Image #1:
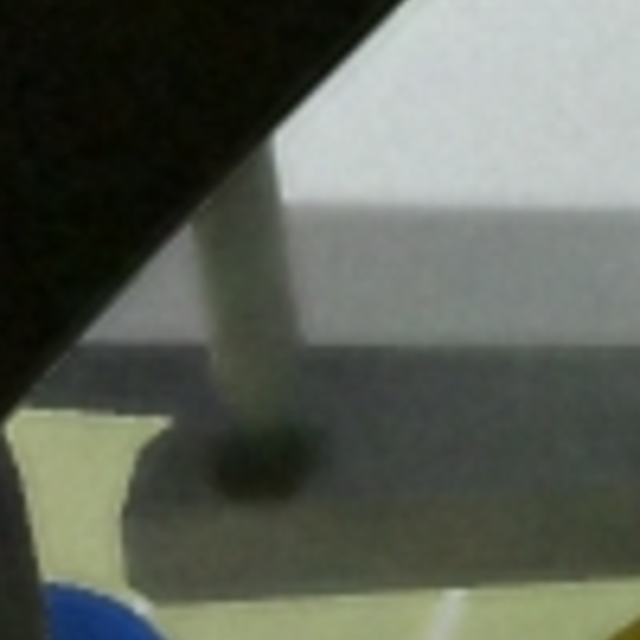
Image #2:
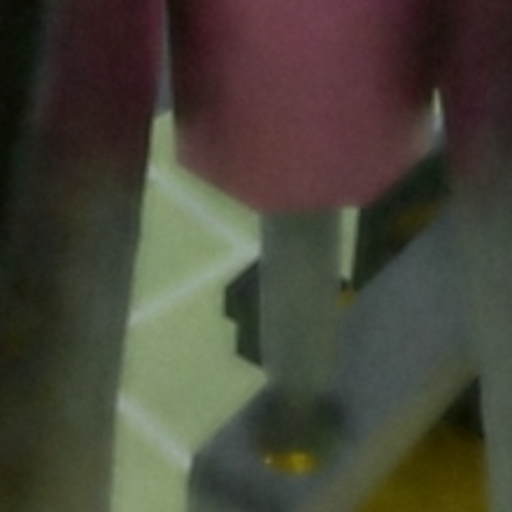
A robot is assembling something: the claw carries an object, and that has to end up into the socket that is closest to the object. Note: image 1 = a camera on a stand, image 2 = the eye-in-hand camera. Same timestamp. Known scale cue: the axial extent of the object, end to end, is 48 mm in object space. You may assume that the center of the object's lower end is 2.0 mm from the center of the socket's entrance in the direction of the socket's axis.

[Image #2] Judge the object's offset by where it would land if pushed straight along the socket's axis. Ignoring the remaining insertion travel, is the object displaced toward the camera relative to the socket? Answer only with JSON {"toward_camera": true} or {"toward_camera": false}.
{"toward_camera": false}

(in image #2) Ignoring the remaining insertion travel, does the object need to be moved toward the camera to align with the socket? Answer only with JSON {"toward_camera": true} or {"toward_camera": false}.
{"toward_camera": true}

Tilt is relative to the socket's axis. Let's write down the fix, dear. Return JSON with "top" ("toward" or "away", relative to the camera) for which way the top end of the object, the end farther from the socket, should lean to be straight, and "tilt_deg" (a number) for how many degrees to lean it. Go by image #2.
{"top": "away", "tilt_deg": 4}

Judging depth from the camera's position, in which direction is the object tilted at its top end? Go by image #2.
Toward the camera's position

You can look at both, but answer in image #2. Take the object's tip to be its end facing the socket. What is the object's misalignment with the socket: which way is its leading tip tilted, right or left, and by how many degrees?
Right, 3 degrees

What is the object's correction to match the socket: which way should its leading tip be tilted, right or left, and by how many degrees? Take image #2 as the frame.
Left, 3 degrees

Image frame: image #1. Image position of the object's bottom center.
(271, 430)

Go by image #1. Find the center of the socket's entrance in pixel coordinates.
(262, 461)

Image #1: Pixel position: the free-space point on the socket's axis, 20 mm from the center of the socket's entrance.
(247, 177)

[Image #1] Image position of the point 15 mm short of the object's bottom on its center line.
(237, 219)

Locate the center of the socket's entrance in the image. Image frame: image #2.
(296, 429)

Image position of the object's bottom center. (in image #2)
(299, 402)

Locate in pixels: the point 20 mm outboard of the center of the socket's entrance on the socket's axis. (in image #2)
(315, 212)

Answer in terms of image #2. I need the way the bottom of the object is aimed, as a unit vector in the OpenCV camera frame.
[-0.04, 0.77, 0.64]

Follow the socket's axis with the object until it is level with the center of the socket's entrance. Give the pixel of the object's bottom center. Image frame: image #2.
(297, 422)

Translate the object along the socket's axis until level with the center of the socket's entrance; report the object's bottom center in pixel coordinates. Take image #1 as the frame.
(273, 457)
